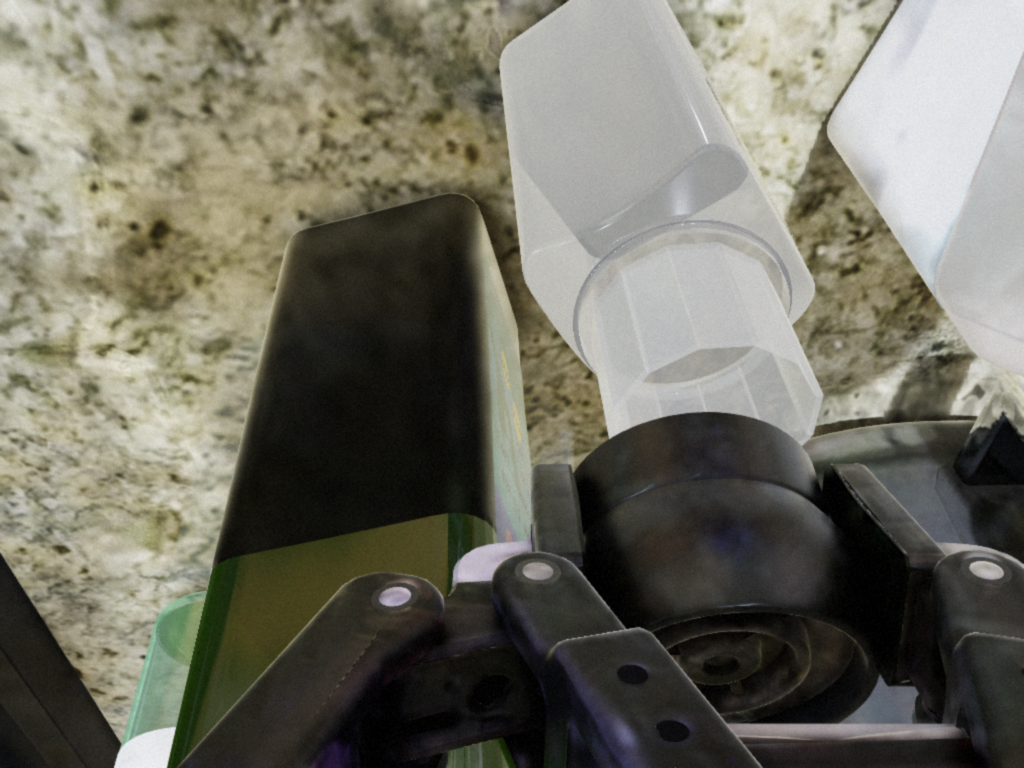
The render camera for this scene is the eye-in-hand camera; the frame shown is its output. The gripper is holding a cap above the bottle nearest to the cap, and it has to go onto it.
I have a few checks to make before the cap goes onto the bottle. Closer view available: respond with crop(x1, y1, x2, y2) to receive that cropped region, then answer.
crop(340, 200, 900, 760)
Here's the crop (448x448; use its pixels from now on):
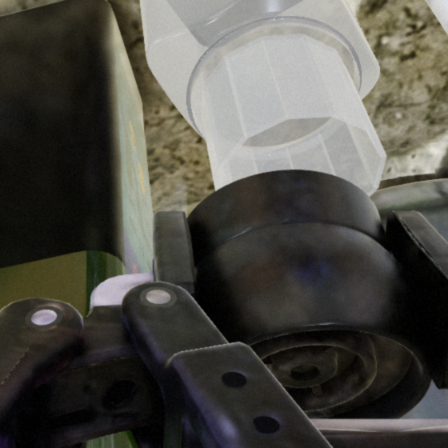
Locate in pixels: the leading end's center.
(278, 239)
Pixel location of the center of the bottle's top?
(300, 177)
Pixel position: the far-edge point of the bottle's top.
(314, 230)
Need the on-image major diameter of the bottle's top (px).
171 px
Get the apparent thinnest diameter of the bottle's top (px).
116 px
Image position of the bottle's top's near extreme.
(284, 116)
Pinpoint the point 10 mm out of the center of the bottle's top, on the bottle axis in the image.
(309, 207)
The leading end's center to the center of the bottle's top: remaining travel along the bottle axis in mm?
12.9 mm
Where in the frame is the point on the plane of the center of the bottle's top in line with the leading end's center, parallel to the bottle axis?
(267, 200)
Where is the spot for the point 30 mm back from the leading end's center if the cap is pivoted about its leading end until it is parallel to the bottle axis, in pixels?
(306, 350)
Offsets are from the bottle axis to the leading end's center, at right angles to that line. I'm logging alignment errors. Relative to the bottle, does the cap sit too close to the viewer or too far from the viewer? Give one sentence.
It sits too far from the viewer.
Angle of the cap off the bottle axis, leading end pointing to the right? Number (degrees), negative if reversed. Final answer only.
2
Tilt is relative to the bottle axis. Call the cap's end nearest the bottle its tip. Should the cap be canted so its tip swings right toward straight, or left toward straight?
Left
